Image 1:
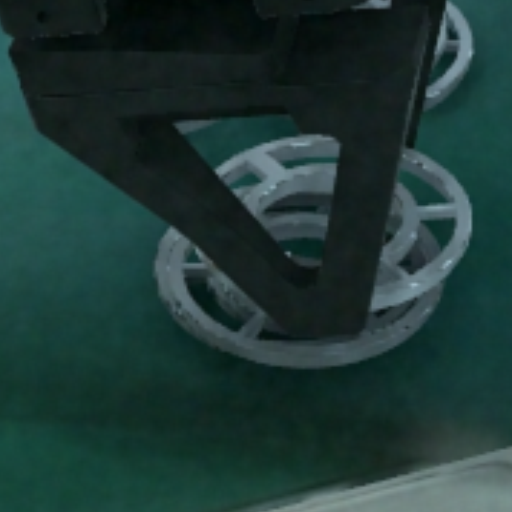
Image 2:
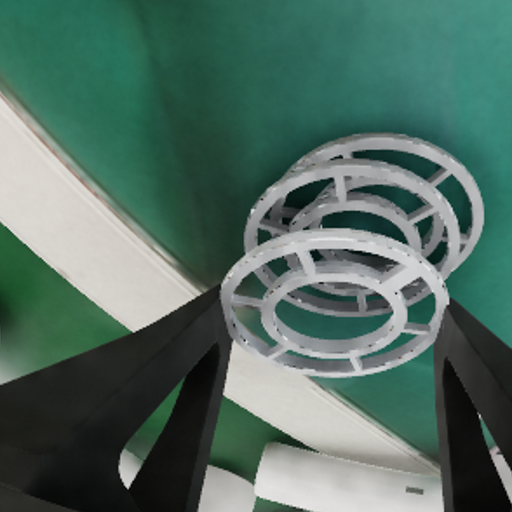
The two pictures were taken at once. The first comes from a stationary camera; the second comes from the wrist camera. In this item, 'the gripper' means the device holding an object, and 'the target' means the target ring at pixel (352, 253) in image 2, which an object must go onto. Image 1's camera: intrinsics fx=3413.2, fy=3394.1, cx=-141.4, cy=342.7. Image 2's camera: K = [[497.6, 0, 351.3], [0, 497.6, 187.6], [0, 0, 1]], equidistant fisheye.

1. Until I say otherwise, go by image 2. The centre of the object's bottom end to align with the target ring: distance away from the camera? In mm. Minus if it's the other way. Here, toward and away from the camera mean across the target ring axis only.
-5

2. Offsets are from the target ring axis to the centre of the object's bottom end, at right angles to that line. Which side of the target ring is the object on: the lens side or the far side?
the far side

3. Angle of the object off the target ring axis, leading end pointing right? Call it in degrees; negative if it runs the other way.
-1

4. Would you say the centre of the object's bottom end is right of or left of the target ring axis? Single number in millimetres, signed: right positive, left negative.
-4

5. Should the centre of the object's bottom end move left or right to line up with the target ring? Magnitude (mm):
Right, 4 mm
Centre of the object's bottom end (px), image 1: (329, 233)
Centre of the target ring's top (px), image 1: (305, 266)
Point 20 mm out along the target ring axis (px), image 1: (305, 184)
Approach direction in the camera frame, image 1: [0.08, 0.76, 0.64]
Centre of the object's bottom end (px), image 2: (334, 305)
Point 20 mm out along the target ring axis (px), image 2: (351, 320)
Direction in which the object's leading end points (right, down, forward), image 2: [-0.02, -0.63, 0.78]
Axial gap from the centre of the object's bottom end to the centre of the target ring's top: 12 mm
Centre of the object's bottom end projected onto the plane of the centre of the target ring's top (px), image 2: (335, 267)
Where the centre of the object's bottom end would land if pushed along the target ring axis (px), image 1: (328, 282)

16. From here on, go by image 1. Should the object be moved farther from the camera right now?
Yes

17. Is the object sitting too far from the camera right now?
No
